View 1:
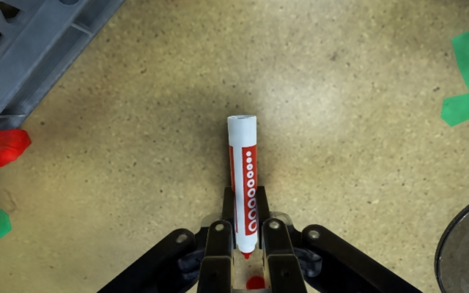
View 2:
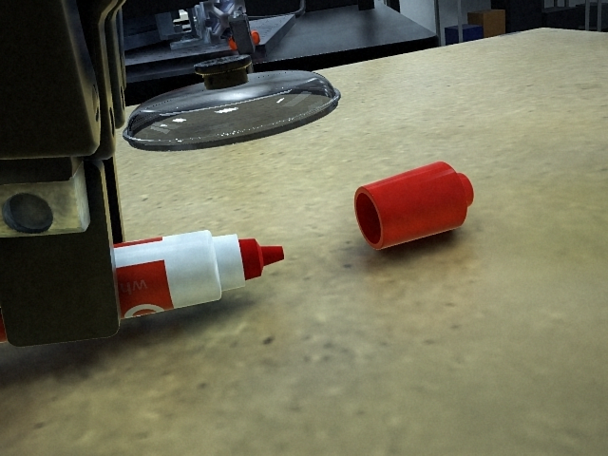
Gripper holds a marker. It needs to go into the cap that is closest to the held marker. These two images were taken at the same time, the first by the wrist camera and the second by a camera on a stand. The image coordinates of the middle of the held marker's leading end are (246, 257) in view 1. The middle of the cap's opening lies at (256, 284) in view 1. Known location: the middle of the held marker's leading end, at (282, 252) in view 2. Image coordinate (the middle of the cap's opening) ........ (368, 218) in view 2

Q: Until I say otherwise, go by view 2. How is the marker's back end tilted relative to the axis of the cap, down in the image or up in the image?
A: up
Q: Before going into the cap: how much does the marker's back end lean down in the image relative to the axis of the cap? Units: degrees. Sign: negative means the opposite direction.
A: -7
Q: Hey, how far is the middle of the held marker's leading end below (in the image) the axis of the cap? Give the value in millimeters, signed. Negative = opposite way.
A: 1.9
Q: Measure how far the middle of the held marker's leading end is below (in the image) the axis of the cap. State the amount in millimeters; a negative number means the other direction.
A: 1.9
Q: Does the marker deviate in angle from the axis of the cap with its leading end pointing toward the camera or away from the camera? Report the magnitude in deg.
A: toward, 6°
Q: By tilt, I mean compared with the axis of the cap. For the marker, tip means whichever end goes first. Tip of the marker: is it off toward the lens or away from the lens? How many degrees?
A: Toward the lens, 6°
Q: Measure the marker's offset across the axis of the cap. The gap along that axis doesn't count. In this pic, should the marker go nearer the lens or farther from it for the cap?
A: Farther
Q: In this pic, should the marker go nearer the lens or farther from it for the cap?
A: Farther
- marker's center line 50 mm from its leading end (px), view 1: (244, 198)
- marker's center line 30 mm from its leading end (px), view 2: (153, 275)
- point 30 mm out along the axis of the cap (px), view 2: (254, 252)
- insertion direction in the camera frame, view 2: [0.92, -0.27, 0.27]
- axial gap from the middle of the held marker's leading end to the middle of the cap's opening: 24.1 mm
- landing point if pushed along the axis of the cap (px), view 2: (374, 224)
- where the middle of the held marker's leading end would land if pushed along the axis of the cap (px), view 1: (252, 283)
